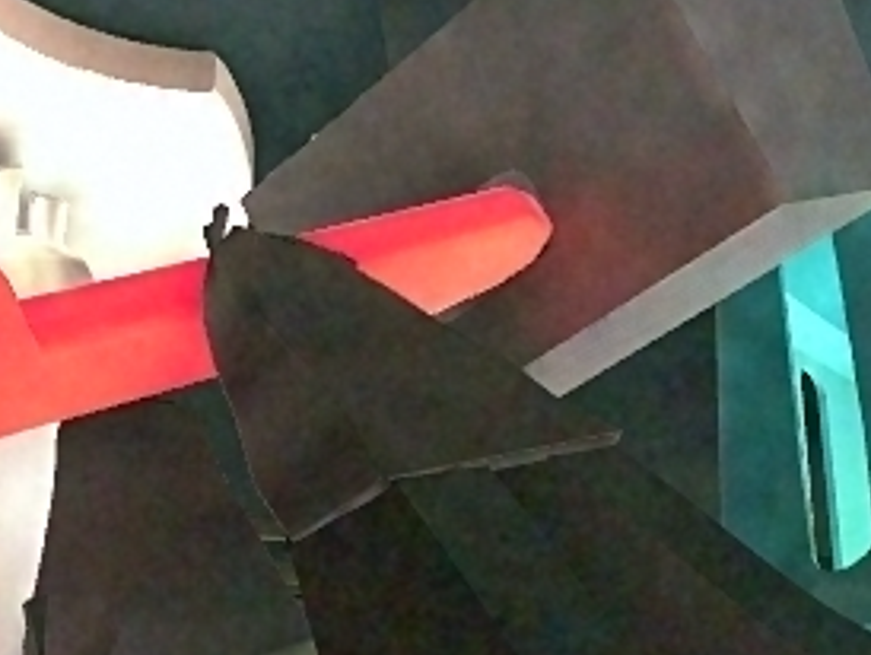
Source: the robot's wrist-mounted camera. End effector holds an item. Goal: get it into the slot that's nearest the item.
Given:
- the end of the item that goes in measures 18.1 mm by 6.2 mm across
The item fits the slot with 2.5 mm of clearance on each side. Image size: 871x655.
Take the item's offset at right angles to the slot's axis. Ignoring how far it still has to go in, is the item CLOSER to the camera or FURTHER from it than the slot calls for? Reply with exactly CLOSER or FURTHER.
CLOSER

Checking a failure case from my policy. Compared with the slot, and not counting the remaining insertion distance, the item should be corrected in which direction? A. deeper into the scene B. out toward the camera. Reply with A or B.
A

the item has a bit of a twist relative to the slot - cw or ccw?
ccw

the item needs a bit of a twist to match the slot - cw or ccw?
cw
